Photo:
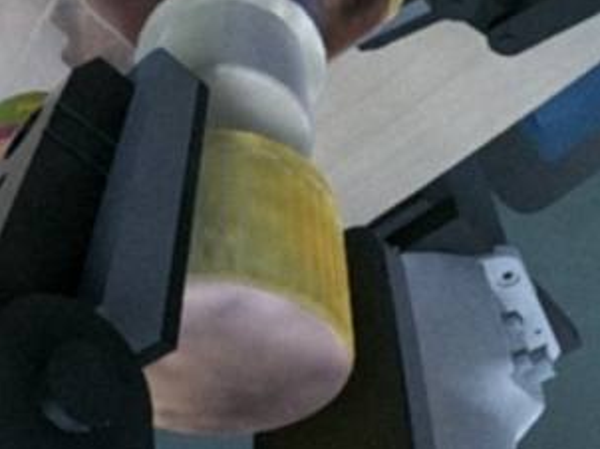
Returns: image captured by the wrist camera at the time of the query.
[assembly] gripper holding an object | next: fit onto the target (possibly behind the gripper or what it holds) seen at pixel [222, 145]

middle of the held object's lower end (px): (216, 228)
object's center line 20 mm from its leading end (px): (208, 357)
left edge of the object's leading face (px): (94, 218)
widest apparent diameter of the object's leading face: 246 px
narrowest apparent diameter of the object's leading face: 175 px
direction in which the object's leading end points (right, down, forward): [0.04, -0.72, 0.70]
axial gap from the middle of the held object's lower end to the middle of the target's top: 12.4 mm
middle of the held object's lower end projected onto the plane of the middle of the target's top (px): (222, 167)

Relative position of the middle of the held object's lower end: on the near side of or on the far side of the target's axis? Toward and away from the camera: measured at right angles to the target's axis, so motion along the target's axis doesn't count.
far side

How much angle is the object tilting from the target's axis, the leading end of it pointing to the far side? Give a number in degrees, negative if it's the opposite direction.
0

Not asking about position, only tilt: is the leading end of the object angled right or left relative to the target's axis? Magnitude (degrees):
left, 1°
